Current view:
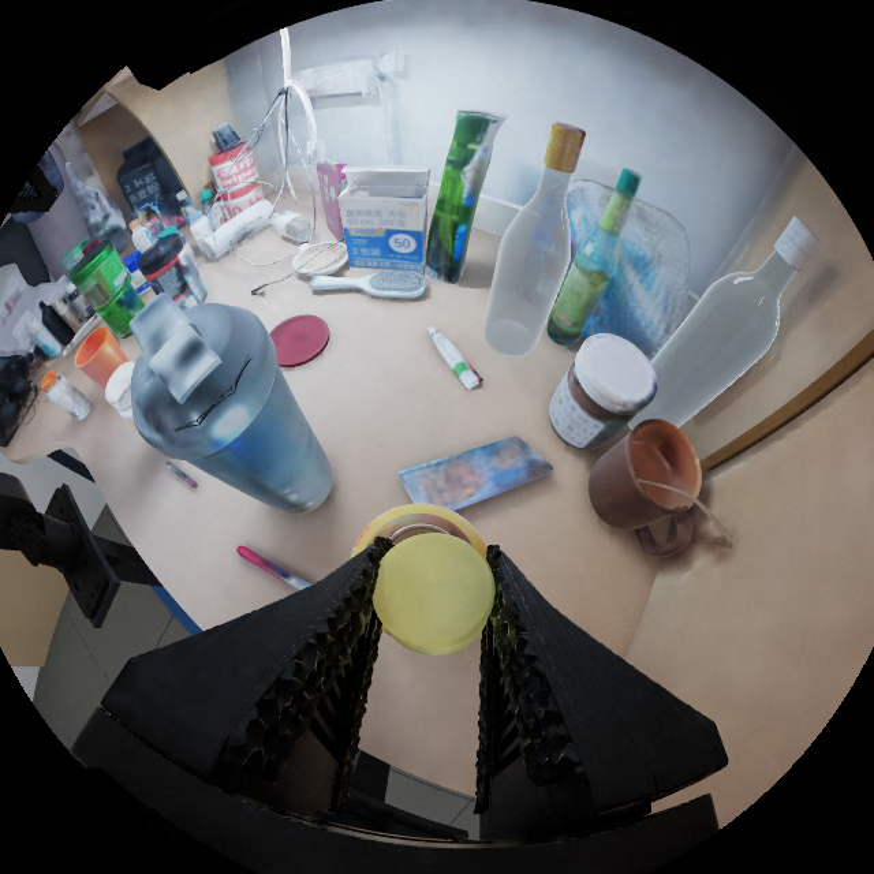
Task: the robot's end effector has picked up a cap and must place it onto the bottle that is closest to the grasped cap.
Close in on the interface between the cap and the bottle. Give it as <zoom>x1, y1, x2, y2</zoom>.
<zoom>320, 490, 560, 730</zoom>
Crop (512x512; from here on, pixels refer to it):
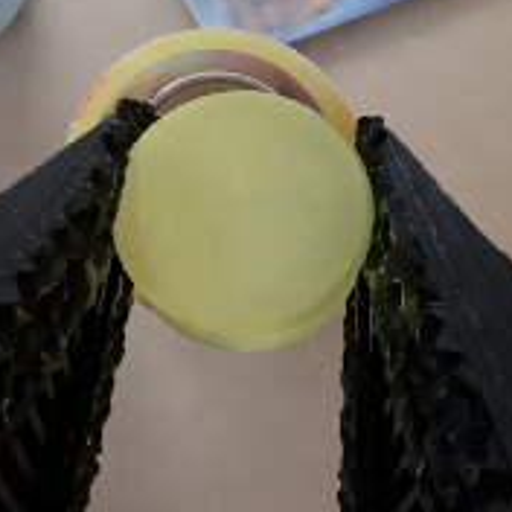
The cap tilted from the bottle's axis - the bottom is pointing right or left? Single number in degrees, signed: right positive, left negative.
5
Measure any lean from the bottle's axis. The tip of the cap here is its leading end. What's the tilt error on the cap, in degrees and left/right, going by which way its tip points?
5° right
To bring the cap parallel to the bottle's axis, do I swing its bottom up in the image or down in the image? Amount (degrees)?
16° up
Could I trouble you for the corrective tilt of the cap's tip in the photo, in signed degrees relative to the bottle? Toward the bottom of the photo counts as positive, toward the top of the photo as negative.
-16°
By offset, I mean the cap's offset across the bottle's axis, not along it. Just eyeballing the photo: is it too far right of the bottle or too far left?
It's too far right.
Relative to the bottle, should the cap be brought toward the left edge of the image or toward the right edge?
It should be brought toward the left edge.
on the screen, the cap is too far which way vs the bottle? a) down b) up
a
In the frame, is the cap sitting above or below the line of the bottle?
Below
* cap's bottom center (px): [246, 239]
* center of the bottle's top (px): [217, 158]
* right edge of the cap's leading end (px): [362, 234]
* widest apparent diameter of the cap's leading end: 232 px
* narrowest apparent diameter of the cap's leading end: 215 px
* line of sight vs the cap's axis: 14°
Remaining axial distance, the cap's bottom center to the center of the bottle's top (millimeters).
Unclear from nearly end-on: about 0 to 8 mm. A look from the side would help.
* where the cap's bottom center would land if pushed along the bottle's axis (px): [243, 237]
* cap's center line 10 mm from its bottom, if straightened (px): [250, 243]
